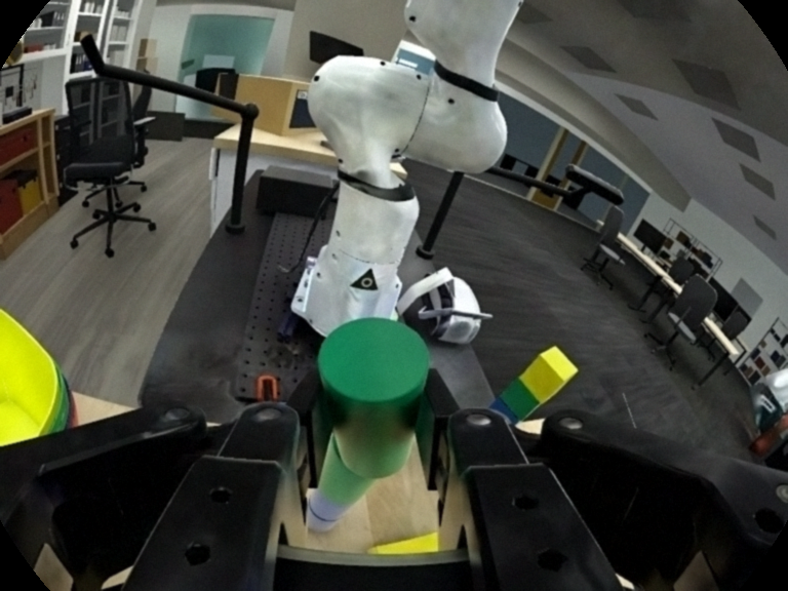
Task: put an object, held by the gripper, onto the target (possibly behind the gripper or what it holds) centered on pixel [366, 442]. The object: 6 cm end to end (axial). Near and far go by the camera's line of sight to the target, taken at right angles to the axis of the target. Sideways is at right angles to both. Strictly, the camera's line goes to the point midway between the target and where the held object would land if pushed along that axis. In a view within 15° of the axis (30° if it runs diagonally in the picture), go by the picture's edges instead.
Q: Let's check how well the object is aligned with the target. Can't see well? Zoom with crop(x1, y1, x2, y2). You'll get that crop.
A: crop(250, 290, 500, 540)
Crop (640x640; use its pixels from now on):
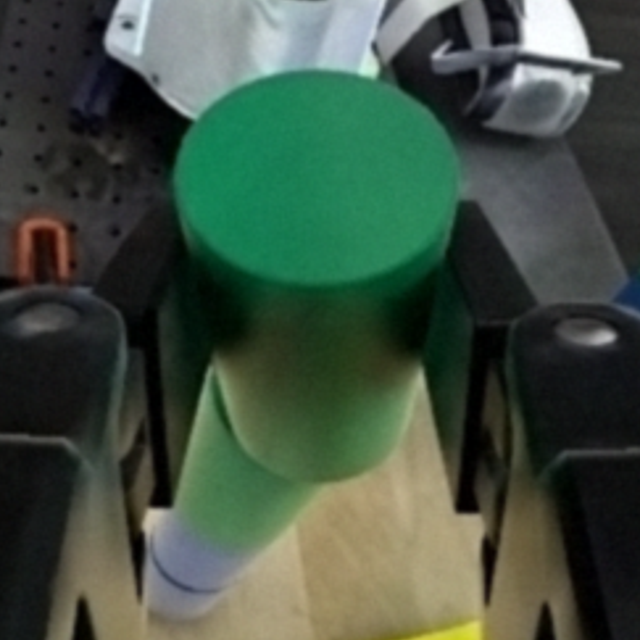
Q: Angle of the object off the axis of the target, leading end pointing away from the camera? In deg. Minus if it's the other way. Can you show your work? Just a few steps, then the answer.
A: Leading end at (319,400)
50 mm back along its center line: (317,219)
If it were straight, that would be at (435,220)
The difference has a component of 48.3 px toward the camera
At about 6.55 px/mm, that's 48.3 / 6.55 = 7.4 mm
Its top leans asin(7.4 / 50) = 9° that way, so its leading end points away from the camera
Answer: +9
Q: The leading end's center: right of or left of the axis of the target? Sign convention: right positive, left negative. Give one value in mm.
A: +4.0
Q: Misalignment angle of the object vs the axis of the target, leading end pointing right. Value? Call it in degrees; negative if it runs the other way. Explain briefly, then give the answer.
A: Leading end at (319,400)
50 mm back along its center line: (317,219)
If it were straight, that would be at (435,220)
The difference has a component of 100.5 px left
At about 8.87 px/mm, that's 100.5 / 8.87 = 11.3 mm
Its top leans asin(11.3 / 50) = 13° that way, so its leading end points right
Answer: +13
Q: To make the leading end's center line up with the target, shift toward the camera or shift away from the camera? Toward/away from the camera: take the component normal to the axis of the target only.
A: away
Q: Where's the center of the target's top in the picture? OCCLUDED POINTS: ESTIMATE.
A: (297,389)
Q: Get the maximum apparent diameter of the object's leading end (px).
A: 183 px
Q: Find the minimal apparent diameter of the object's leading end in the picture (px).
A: 161 px
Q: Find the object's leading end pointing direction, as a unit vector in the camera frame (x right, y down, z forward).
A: [-0.04, 0.78, 0.62]
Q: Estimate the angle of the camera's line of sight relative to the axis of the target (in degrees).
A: 29°
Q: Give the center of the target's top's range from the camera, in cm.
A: 14.0 cm
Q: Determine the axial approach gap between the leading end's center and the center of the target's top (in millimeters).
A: 6.4 mm
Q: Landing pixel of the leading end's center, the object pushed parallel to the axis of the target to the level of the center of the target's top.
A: (309,415)
